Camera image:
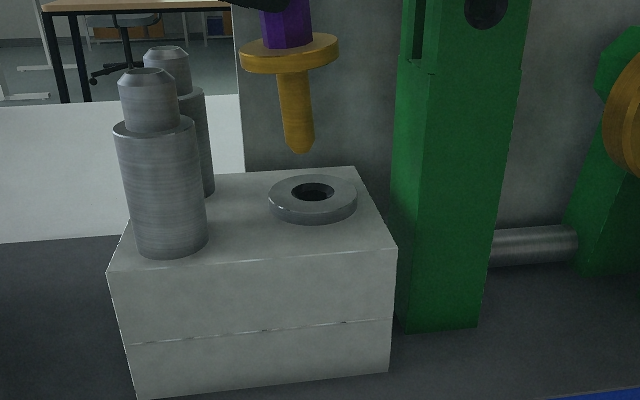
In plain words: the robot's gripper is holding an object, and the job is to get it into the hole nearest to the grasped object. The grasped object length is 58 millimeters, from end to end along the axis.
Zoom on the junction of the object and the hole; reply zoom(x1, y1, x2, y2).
zoom(210, 0, 470, 260)
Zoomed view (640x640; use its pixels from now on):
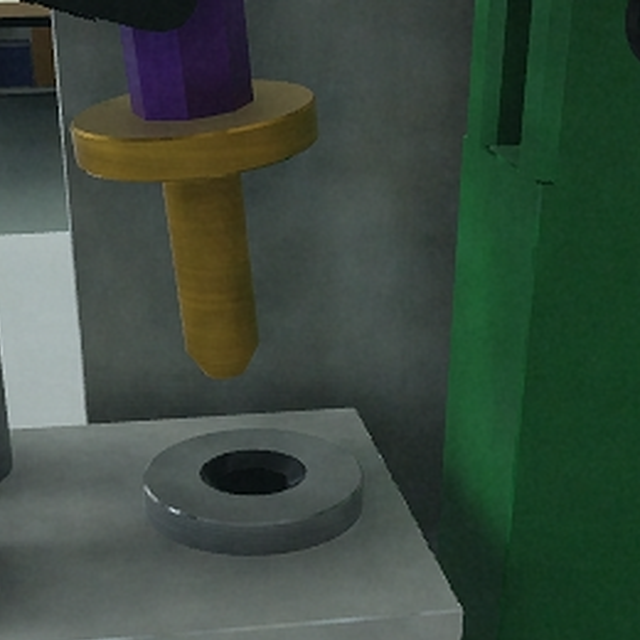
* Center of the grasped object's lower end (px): (225, 369)
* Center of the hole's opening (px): (253, 471)
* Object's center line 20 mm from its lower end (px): (203, 188)
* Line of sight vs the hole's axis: 64.3 degrees
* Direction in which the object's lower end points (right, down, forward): [0.10, 0.86, 0.50]
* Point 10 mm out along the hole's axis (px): (251, 392)
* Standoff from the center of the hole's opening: 14.5 mm
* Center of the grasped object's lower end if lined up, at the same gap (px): (251, 355)
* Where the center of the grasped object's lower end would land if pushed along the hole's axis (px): (229, 489)
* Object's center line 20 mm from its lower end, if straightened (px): (220, 184)
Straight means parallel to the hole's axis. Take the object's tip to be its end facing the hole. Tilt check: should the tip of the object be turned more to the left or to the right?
left
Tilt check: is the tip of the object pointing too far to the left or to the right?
right
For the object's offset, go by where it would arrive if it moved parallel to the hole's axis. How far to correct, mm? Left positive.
-2.8 mm
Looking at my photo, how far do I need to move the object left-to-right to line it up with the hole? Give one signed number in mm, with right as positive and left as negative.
+2.8 mm
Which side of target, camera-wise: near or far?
Near.
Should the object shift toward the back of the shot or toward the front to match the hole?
Toward the back
